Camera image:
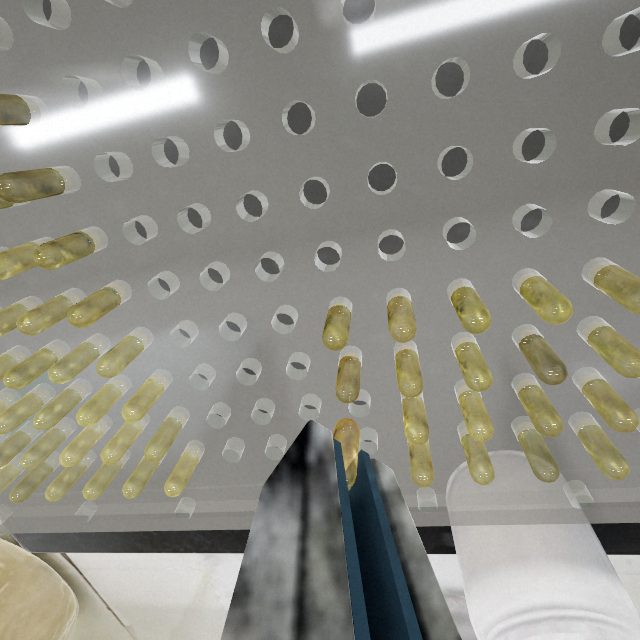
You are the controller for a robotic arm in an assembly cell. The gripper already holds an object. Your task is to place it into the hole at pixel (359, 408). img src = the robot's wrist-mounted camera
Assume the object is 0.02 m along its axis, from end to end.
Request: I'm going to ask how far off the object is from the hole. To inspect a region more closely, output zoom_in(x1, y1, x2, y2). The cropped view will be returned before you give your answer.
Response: zoom_in(270, 310, 440, 480)
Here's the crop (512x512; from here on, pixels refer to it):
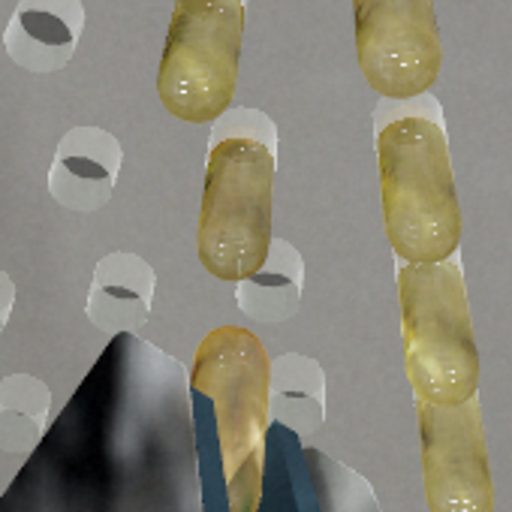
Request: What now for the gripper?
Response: Swing the object's back end 3 degrees farther from the camera, pivoting on its leading end. Move the object 2.8 mm right and 10.0 mm farther from the camera. Then guide it straight in.
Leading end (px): [233, 339]
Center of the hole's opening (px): [268, 298]
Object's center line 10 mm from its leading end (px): [224, 431]
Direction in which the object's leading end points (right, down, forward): [0.13, -0.41, 0.90]
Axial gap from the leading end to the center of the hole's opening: 17.2 mm
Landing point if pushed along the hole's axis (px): [245, 211]
